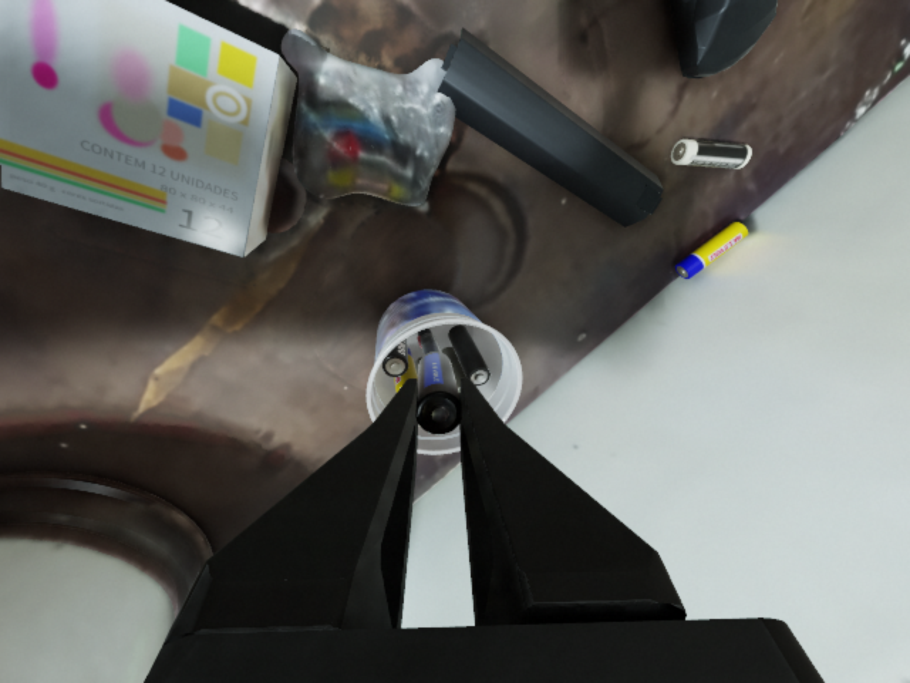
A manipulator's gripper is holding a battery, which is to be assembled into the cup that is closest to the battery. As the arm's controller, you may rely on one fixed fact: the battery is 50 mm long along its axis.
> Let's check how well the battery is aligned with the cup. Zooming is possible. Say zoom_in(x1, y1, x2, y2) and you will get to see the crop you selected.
zoom_in(140, 90, 570, 520)
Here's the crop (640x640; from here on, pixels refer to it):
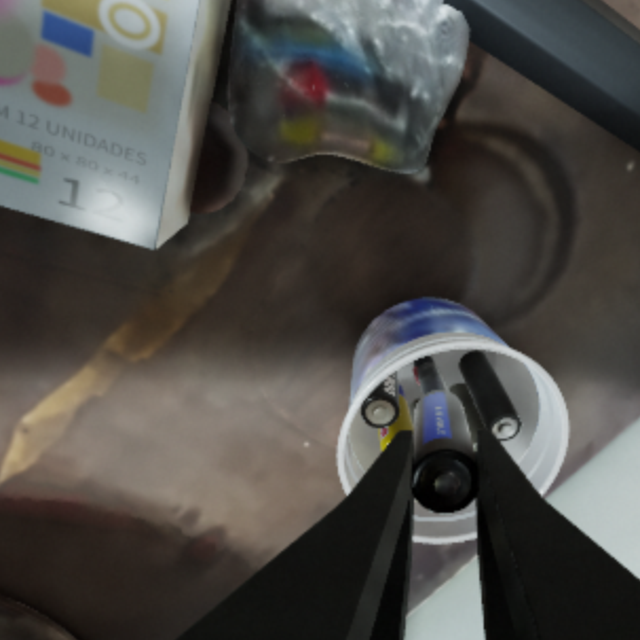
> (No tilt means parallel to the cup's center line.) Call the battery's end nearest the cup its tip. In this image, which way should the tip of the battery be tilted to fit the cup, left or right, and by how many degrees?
Left, 4 degrees
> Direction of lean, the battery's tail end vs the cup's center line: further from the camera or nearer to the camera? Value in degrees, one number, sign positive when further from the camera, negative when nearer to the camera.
-15
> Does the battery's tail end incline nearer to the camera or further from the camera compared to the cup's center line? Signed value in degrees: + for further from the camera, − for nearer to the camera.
-15
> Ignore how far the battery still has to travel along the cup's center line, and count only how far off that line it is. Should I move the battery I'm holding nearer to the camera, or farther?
I should move it farther.
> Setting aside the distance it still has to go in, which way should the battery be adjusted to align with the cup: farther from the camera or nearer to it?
Farther
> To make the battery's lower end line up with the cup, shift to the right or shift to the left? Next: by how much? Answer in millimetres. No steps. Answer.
Right, 1 mm
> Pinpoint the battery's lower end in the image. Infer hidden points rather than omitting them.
[439, 413]
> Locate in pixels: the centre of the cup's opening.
[458, 451]
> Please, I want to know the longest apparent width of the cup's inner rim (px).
224 px
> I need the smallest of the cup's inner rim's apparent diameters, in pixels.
183 px
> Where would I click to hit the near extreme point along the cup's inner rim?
[423, 356]
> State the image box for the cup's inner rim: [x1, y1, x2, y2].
[344, 348, 562, 538]
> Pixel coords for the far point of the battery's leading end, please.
[447, 435]
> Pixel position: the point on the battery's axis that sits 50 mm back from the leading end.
[446, 485]
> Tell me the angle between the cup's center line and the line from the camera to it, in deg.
36 deg
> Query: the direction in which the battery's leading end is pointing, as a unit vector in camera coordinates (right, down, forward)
[-0.08, -0.22, 0.97]
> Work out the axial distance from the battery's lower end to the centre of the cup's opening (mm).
21 mm
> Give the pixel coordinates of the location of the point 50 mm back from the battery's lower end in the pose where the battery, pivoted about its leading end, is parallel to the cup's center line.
[481, 532]
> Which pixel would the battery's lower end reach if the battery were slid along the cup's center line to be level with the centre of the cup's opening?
[427, 381]
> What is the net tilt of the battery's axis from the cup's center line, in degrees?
16 deg
